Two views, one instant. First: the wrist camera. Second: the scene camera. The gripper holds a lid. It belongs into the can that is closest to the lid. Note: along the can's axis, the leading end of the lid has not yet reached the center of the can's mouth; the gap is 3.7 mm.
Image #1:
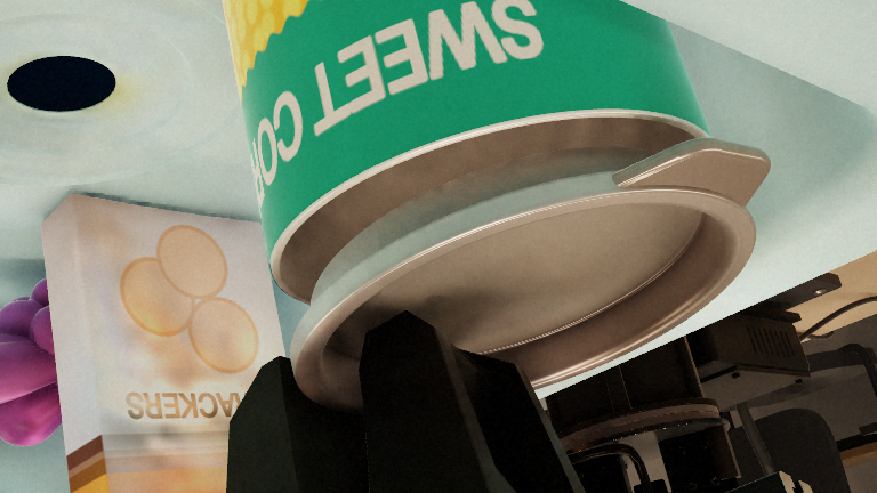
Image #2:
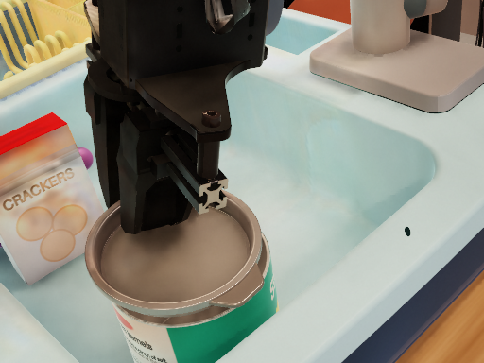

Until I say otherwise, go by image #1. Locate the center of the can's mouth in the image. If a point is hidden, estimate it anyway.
[495, 232]
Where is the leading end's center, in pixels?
[507, 265]
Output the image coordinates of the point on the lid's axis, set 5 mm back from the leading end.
[518, 297]
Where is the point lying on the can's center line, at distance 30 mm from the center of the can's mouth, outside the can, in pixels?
[557, 454]
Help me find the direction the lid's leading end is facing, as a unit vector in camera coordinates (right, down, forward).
[-0.27, -0.86, 0.44]
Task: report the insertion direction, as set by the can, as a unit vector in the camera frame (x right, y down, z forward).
[-0.23, -0.91, 0.36]
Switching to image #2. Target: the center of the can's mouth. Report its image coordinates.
[187, 261]
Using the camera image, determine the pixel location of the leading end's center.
[175, 256]
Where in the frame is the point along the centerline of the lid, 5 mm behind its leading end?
[174, 246]
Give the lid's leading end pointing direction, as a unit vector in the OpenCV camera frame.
[0.05, 0.76, 0.64]
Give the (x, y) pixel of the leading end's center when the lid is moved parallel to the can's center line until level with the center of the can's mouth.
[177, 263]
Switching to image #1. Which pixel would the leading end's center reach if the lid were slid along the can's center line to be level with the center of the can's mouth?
[500, 240]
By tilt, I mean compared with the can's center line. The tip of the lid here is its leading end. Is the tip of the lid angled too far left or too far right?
Too far left
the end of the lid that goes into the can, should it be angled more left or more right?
right
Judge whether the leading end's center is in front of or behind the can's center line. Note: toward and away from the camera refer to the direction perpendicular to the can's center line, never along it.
Behind
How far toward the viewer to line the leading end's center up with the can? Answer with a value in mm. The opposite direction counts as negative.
3.5
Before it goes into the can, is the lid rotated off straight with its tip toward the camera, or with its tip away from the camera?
It's rotated with its tip away from the camera.
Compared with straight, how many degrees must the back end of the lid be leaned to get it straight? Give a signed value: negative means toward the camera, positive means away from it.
+5°
